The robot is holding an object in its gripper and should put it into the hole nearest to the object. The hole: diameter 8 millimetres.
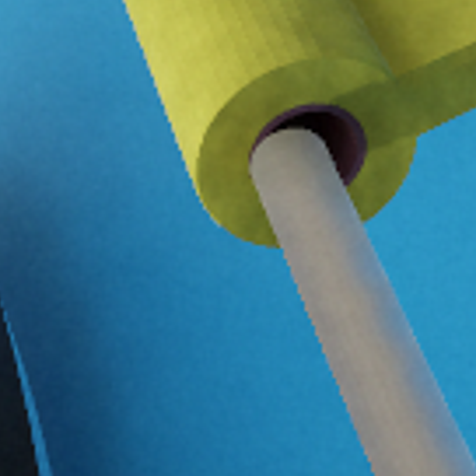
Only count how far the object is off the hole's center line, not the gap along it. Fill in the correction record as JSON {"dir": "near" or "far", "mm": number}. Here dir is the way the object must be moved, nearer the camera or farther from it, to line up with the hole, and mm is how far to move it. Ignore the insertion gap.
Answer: {"dir": "far", "mm": 2}

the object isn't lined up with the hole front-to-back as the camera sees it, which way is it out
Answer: forward, toward the camera

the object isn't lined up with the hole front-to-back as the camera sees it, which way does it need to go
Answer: back, away from the camera

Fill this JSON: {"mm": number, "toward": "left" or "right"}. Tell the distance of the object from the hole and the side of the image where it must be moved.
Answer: {"mm": 2, "toward": "right"}

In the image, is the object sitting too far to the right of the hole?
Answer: No
